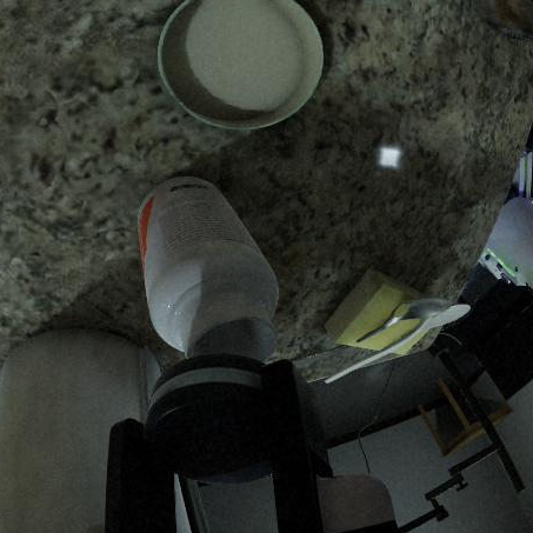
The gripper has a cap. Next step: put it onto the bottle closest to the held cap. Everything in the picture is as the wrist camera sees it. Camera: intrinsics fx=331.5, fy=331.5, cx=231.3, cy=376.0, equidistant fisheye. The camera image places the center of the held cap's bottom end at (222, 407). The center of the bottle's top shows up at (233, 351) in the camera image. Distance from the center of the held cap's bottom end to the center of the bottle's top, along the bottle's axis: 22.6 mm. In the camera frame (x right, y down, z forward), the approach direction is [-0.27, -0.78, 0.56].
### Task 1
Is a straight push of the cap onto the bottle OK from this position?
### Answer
No. Swing the cap's rear end 14° right and 15° away from the camera, pivoting on its leading end. Move the cap 8.5 mm right and 6.1 mm away from the camera. Then slide it straight on.
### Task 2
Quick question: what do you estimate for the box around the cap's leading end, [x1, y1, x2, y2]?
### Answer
[152, 351, 294, 448]
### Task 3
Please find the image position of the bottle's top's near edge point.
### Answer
(224, 319)
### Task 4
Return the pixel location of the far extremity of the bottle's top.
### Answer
(240, 377)
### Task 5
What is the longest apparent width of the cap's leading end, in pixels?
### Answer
143 px
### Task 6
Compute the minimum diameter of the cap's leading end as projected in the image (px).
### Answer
97 px
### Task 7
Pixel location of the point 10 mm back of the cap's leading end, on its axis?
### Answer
(221, 436)
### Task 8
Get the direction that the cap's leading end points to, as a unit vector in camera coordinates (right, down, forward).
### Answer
[0.02, -0.68, 0.73]
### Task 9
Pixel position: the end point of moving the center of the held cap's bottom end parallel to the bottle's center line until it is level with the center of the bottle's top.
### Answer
(204, 348)
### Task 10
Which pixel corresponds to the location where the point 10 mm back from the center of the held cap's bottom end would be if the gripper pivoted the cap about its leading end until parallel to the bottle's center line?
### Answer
(232, 439)
